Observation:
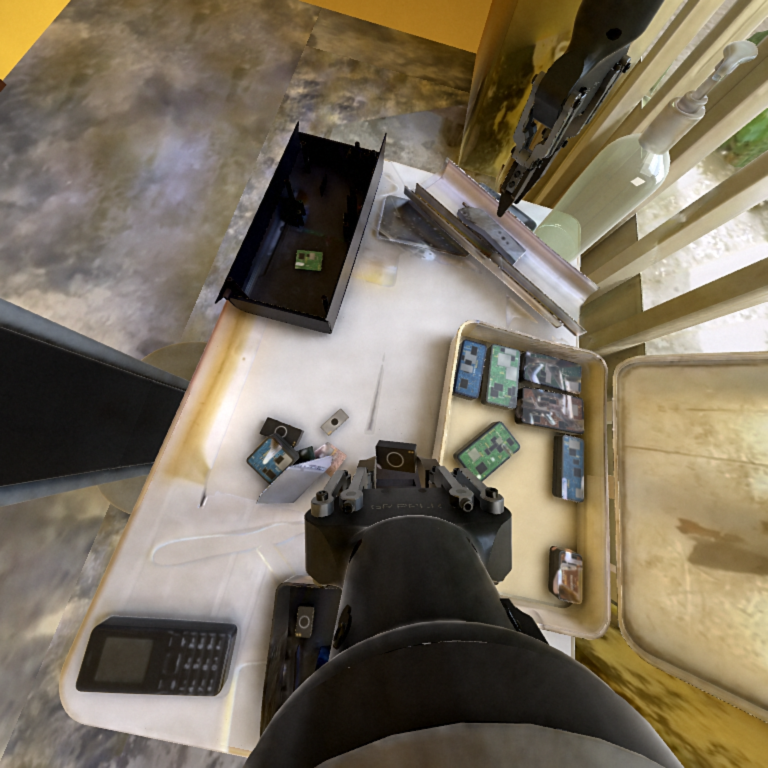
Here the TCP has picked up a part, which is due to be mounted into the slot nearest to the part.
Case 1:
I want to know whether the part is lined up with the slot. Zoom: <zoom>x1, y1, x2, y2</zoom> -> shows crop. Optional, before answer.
<zoom>330, 410, 430, 510</zoom>
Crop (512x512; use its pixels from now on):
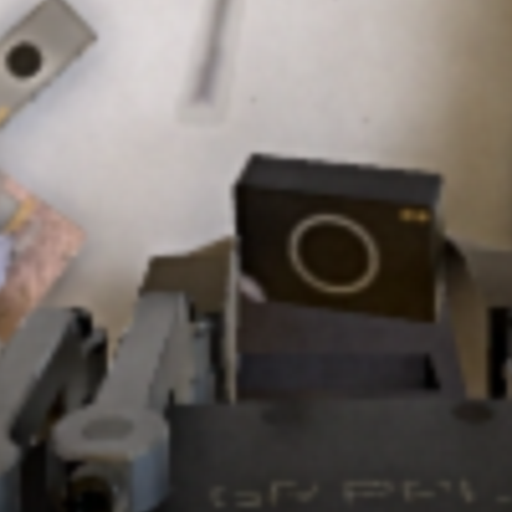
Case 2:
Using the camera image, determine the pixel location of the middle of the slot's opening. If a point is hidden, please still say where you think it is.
(336, 371)
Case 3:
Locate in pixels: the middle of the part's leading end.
(342, 292)
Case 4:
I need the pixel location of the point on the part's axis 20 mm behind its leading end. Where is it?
(338, 197)
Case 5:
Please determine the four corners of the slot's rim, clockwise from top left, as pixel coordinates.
(235, 353), (429, 354), (441, 391), (237, 390)
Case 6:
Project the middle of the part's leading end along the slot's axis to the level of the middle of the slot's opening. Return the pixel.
(337, 372)
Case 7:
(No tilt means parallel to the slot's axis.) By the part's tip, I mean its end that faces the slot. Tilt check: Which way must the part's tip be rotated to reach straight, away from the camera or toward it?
The tip must be rotated 8° toward the camera.
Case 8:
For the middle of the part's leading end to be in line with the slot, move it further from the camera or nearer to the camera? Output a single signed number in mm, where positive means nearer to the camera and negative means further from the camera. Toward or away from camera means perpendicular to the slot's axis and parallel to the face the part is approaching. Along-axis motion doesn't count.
-0.2
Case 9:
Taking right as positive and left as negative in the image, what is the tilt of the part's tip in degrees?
5°
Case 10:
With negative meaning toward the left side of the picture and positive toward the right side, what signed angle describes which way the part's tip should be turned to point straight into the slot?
-5°
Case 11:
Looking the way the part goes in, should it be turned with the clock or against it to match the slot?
Against it
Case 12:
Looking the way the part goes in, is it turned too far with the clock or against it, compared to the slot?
With it
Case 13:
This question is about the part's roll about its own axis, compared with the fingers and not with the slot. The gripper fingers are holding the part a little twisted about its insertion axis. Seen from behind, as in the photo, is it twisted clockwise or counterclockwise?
Clockwise
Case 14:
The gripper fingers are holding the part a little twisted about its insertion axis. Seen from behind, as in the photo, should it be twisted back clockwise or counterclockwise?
Counterclockwise
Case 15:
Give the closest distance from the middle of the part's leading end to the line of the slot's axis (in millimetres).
0.3 mm
